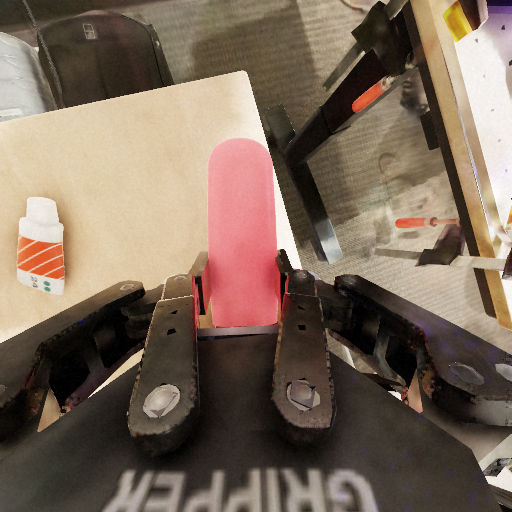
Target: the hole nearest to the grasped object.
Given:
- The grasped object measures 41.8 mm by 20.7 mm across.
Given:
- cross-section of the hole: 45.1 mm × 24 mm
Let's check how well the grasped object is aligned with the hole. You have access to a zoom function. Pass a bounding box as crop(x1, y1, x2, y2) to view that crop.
crop(80, 90, 360, 370)
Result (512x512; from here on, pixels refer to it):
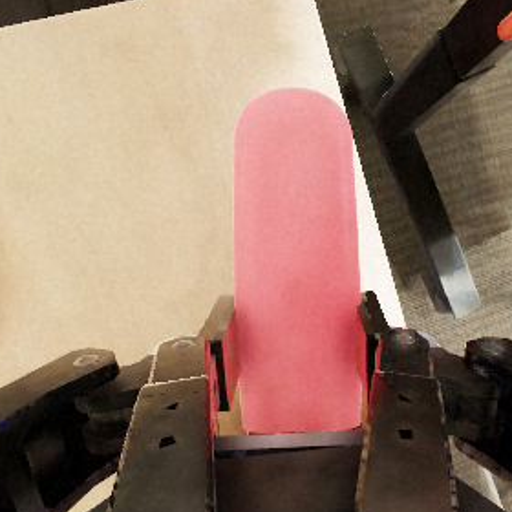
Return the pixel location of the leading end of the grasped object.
(301, 413)
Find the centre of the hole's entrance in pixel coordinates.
(307, 413)
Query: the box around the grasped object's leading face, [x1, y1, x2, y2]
[240, 396, 362, 434]
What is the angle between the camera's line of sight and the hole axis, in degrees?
53.1 degrees
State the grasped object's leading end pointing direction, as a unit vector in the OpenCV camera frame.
[0.01, 0.94, 0.34]
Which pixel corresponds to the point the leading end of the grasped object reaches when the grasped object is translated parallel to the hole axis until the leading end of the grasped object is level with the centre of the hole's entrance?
(302, 416)
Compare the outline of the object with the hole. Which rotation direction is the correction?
Counterclockwise
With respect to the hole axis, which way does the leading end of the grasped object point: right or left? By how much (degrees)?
right, 0.4 degrees
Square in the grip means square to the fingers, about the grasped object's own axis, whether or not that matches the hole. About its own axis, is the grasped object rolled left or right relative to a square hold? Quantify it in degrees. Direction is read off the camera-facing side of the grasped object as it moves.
right, 0.3 degrees
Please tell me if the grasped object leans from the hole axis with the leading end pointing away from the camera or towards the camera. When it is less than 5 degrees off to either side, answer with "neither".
neither
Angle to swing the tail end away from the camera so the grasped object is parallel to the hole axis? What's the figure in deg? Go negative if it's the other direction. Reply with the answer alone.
-1.4
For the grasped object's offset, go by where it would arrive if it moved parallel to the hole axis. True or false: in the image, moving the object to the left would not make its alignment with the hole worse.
False
